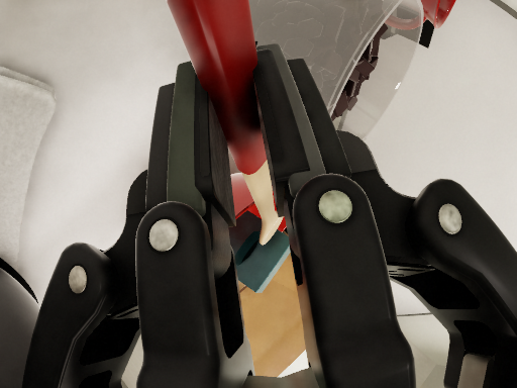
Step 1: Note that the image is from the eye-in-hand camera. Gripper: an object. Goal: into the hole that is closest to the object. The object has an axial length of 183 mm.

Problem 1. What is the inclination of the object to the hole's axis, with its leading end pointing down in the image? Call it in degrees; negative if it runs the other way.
-1

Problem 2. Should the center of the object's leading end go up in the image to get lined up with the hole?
no

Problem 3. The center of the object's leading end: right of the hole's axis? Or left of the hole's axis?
right

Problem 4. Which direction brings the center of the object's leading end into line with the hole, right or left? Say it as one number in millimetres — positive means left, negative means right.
22

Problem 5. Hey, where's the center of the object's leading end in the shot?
[272, 232]

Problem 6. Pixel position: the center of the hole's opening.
[247, 248]

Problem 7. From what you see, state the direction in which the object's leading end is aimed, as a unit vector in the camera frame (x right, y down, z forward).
[0.11, 0.37, 0.92]

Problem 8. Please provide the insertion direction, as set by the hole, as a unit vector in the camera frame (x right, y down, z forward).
[0.12, 0.39, 0.91]

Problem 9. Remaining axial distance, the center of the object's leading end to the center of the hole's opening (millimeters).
Can't tell exactly from nearly end-on: probably 2 to 23 mm. A side view would settle it.

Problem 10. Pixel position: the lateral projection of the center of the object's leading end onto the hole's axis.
[246, 246]

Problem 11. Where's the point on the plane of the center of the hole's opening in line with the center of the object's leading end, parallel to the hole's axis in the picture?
[273, 234]

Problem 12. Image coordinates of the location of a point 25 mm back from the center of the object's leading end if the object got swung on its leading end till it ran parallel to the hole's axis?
[270, 224]

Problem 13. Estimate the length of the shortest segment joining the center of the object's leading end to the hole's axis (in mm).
25
